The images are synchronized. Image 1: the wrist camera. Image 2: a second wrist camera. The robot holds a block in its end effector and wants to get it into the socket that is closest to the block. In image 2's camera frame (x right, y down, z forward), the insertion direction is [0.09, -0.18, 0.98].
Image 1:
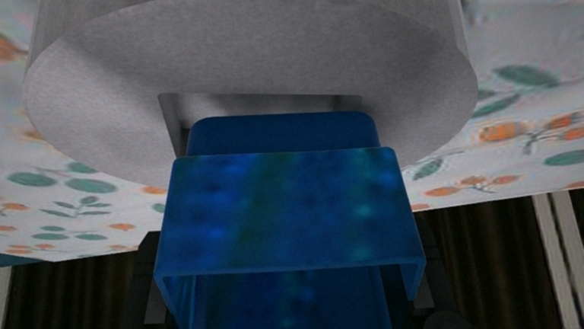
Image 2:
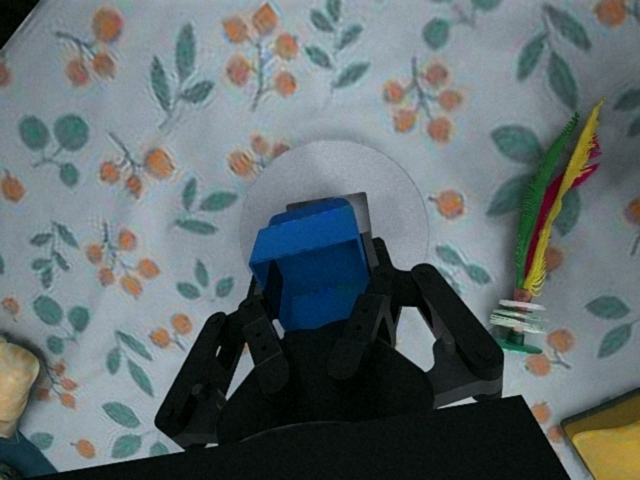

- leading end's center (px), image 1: x=284, y=177
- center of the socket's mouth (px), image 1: x=258, y=136
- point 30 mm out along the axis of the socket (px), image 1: x=261, y=220
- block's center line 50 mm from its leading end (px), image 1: x=291, y=315
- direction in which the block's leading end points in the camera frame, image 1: [-0.05, -0.73, 0.68]
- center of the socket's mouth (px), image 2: x=331, y=238
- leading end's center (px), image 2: x=318, y=241
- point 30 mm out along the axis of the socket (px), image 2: x=329, y=245
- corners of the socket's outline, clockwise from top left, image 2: x=285, y=204, x=365, y=191, x=377, y=271, x=299, y=281
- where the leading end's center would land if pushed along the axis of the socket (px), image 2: x=320, y=237
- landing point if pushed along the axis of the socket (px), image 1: x=282, y=138

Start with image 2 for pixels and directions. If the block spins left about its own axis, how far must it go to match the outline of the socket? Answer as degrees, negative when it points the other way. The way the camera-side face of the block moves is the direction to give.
-6

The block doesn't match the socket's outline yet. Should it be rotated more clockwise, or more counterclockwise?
It should be rotated more clockwise.

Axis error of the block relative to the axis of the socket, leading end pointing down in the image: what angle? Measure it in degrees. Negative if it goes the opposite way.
-22

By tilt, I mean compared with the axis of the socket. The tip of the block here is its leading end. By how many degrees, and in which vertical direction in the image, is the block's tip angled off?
22° up

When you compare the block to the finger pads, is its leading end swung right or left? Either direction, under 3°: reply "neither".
neither

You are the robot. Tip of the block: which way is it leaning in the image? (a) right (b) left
b

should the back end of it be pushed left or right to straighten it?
left

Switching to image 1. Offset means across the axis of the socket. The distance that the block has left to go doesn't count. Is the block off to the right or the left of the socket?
It's off to the right.

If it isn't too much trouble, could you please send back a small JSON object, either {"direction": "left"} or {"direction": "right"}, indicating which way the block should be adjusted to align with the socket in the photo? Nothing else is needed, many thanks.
{"direction": "left"}
